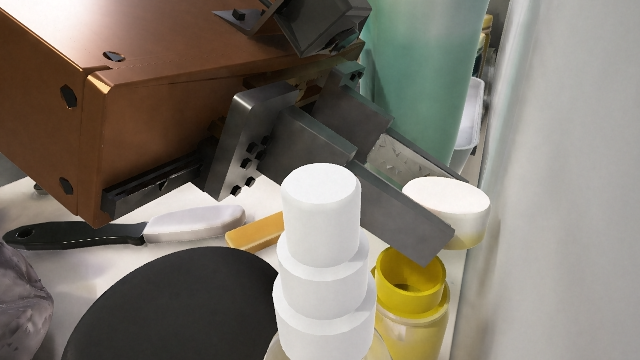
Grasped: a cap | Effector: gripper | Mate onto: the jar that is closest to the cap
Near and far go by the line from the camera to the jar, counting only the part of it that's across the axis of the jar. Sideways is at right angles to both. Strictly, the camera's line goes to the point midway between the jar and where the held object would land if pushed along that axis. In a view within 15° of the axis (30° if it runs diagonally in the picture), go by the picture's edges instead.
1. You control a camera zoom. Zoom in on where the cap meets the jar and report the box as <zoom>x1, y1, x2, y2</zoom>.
<zoom>350, 140, 550, 340</zoom>
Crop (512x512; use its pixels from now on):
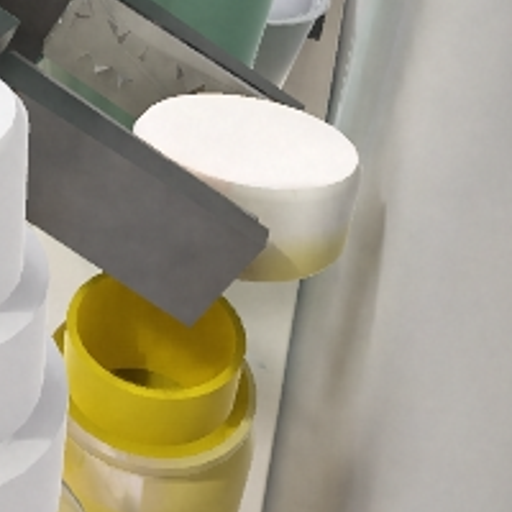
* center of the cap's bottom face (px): [229, 221]
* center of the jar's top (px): [154, 326]
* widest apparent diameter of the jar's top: 183 px
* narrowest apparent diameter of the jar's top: 129 px
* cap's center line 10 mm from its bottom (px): [241, 161]
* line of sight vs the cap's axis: 60°
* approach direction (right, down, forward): [0.03, 0.83, 0.56]
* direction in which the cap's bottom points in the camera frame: [-0.04, 0.91, 0.42]
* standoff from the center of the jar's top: 13.2 mm
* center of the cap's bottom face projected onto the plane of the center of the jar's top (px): [216, 286]
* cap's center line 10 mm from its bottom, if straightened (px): [239, 167]
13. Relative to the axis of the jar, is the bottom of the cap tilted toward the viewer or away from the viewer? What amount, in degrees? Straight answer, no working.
toward, 10°
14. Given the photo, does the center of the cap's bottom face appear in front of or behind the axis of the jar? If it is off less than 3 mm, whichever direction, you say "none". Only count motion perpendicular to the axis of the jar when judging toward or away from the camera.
behind
